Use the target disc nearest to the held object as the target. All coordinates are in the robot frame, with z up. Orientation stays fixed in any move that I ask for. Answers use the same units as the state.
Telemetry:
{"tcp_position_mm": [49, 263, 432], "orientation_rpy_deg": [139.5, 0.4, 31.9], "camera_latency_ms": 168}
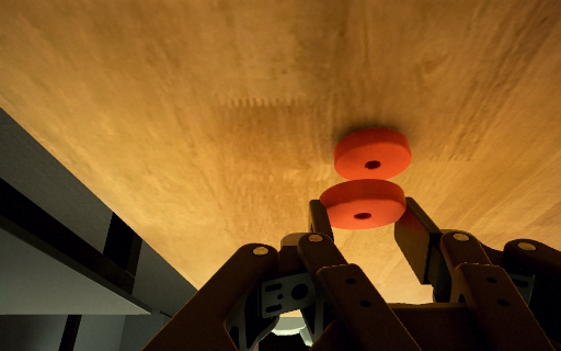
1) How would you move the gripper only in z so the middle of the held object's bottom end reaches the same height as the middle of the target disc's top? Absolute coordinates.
[49, 263, 411]
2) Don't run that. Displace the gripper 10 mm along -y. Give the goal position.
[49, 253, 432]
